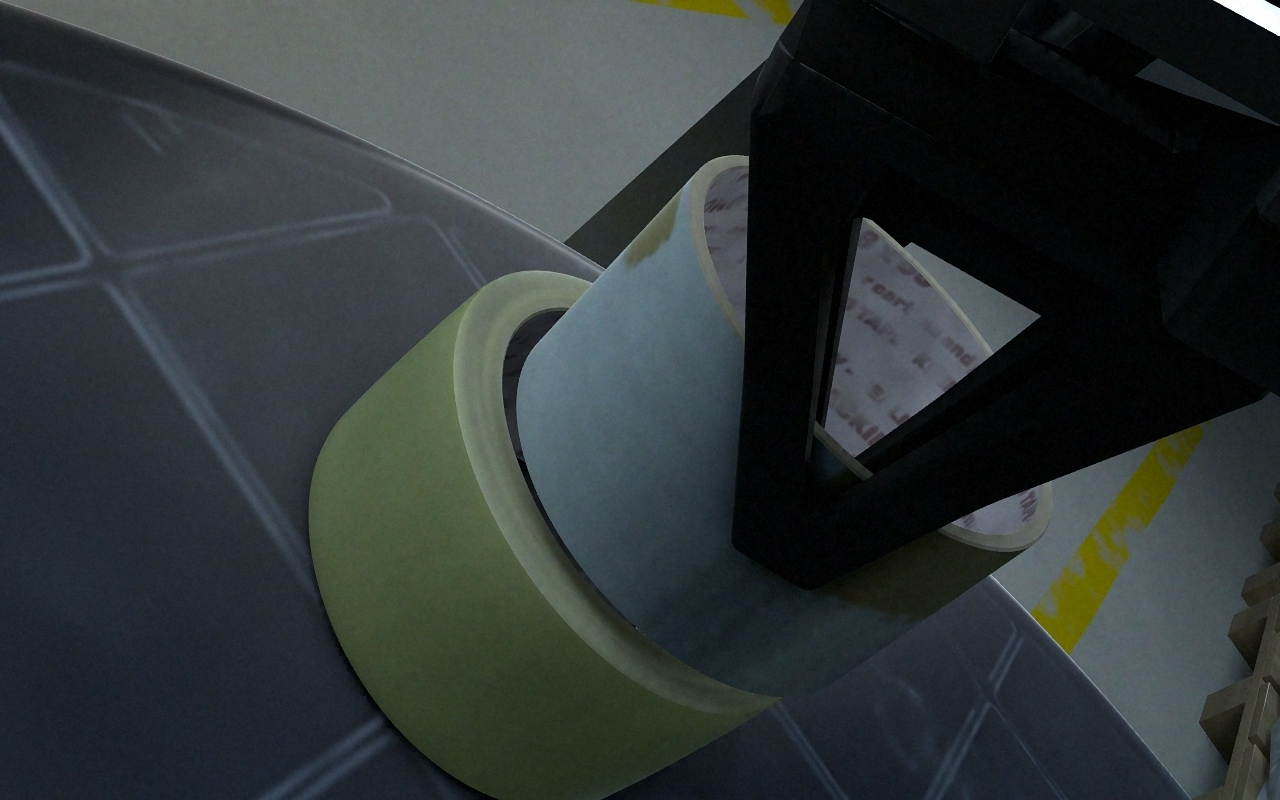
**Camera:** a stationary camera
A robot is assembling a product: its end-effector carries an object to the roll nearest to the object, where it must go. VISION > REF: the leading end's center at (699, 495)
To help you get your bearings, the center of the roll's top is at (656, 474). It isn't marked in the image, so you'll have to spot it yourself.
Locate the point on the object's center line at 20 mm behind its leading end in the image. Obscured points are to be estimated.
(769, 435)

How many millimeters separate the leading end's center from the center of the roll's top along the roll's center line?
5 mm

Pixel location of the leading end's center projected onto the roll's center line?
(675, 460)

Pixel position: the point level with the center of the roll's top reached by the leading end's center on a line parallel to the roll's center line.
(680, 509)

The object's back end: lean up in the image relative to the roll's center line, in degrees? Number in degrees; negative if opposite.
5

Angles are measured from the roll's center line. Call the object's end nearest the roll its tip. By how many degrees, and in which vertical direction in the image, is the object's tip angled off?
5° down

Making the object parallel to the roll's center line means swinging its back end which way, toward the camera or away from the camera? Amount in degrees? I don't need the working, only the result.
1 degree away

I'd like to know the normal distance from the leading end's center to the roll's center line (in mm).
8
